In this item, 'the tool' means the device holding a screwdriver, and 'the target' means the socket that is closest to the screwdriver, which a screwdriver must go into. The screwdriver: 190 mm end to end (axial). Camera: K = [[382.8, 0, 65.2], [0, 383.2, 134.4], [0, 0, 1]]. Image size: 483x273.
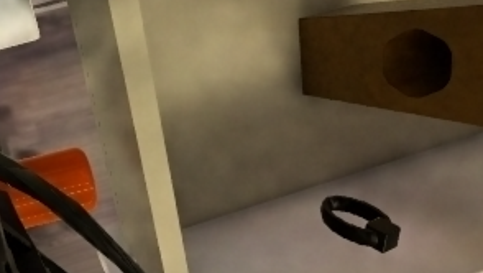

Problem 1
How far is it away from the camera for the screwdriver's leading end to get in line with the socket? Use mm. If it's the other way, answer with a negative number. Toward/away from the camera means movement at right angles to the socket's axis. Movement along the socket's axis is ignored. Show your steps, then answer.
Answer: Leading end at (90, 177), socket at (413, 64)
Gap along the axis ≈ 164.2 mm
Pushed straight in, it lands at (416, 86)
Its miss has a component of 5.9 px further from the camera
Scale that way ≈ 2.1 px/mm
Offset = 5.9 / 2.1 = 2.8 mm
Final answer: -2.8
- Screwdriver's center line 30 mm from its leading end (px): (24, 193)
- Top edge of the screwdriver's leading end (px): (83, 148)
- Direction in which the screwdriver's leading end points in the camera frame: [0.97, -0.22, 0.08]
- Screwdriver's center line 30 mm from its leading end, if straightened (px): (24, 196)
